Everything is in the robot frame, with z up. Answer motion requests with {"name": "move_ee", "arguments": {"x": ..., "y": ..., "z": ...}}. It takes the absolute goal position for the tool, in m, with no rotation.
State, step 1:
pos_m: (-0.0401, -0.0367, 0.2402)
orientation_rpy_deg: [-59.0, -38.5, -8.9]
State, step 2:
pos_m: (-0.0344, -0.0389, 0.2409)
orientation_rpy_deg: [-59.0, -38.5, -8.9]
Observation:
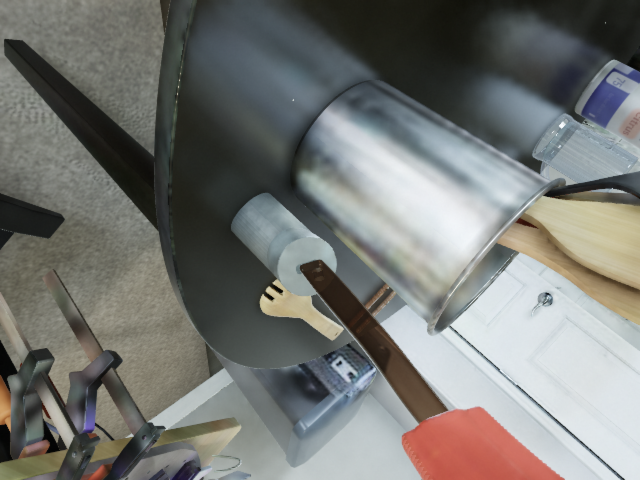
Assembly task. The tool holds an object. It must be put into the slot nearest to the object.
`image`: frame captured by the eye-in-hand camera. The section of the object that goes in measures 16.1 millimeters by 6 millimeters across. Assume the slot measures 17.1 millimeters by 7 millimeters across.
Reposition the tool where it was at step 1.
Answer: {"name": "move_ee", "arguments": {"x": -0.0401, "y": -0.0367, "z": 0.2402}}

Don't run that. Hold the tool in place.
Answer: {"name": "move_ee", "arguments": {"x": -0.0344, "y": -0.0389, "z": 0.2409}}
